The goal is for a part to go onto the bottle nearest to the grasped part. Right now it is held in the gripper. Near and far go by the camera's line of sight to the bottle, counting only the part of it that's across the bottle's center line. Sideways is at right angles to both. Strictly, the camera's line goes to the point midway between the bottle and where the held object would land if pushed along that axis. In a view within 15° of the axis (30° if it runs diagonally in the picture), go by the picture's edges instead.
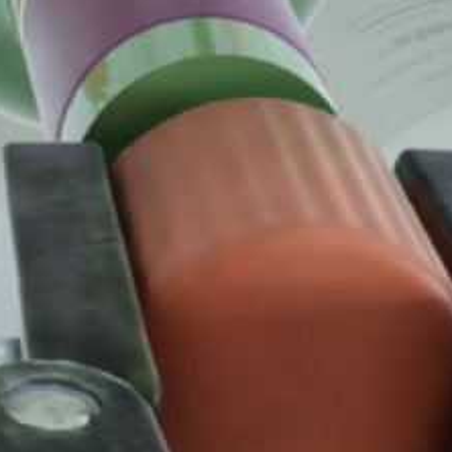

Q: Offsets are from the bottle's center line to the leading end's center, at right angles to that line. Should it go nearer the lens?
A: Yes

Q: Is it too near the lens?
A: No

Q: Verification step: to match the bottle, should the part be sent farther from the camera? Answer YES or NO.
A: NO
